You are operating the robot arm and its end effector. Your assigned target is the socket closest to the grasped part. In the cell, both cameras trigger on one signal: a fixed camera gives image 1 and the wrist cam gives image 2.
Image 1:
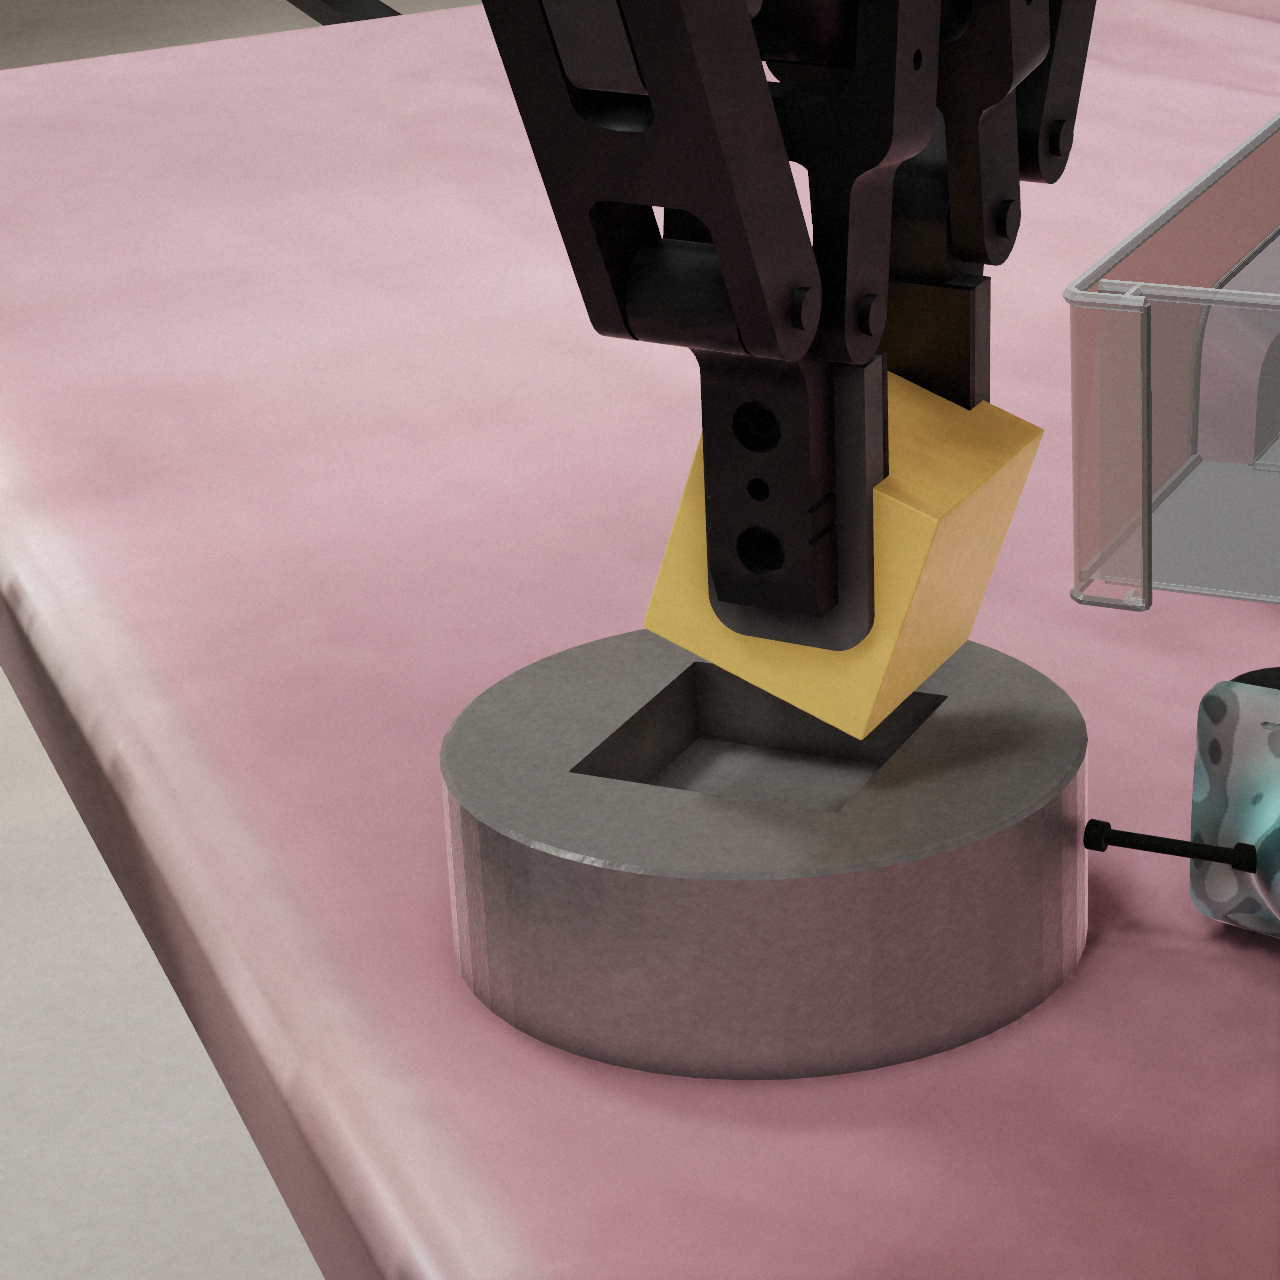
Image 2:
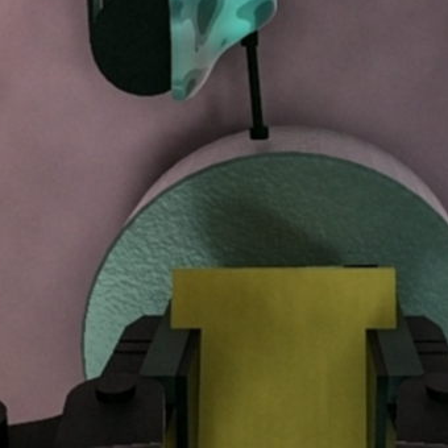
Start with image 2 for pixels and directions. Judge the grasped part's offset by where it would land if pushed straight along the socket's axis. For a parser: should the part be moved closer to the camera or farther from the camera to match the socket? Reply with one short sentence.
It should be moved farther from the camera.

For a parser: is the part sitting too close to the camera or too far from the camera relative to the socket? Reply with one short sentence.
It is too close to the camera.

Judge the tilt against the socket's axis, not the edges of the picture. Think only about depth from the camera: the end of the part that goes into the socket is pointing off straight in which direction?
Away from the camera

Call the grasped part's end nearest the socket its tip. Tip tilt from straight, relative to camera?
20° away from the camera.

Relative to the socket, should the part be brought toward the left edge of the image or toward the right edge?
It should be brought toward the right edge.

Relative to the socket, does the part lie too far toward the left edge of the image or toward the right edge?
It lies too far toward the left edge.

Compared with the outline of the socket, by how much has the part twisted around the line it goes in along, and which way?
Clockwise, 2°.
